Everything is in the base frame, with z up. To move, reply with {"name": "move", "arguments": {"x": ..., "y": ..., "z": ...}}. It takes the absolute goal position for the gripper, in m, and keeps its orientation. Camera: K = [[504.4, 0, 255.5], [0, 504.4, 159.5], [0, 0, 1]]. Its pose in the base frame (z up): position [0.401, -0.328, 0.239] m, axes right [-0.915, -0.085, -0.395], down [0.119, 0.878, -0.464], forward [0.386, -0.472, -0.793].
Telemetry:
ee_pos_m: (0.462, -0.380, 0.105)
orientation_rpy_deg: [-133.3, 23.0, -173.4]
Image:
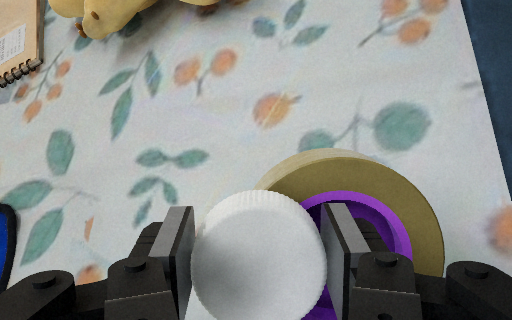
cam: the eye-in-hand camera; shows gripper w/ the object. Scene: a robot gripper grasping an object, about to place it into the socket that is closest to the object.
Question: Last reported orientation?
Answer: [-133.3, 23.0, -173.4]

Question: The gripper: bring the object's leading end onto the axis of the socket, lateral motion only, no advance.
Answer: {"name": "move", "arguments": {"x": 0.438, "y": -0.379, "z": 0.092}}
